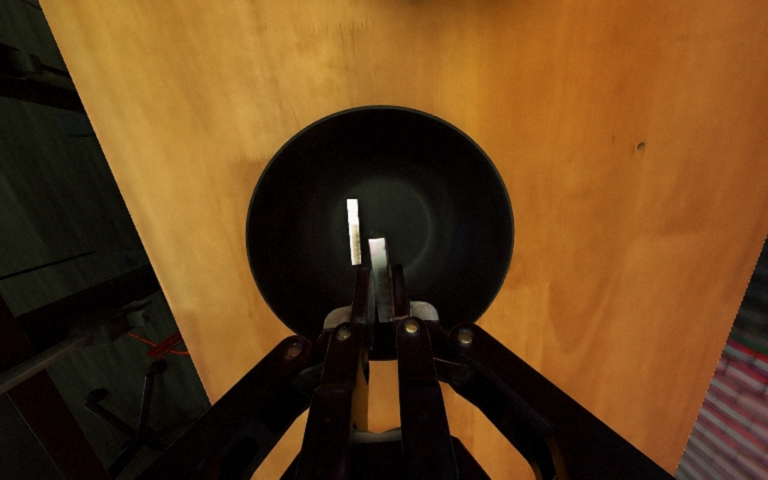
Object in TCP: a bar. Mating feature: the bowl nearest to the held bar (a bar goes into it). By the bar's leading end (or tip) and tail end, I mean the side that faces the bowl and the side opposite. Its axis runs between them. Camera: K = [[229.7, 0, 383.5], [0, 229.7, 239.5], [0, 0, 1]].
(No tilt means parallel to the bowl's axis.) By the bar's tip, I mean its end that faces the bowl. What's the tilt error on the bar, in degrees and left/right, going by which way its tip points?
3° right
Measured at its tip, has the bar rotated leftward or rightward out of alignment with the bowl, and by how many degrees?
Rightward, 3°
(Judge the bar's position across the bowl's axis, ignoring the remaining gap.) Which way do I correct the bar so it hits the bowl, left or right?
right
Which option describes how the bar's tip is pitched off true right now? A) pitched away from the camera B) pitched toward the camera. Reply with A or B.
B
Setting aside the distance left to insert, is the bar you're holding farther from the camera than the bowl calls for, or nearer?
Farther
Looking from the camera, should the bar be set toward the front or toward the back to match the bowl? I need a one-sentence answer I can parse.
It should be set toward the front.
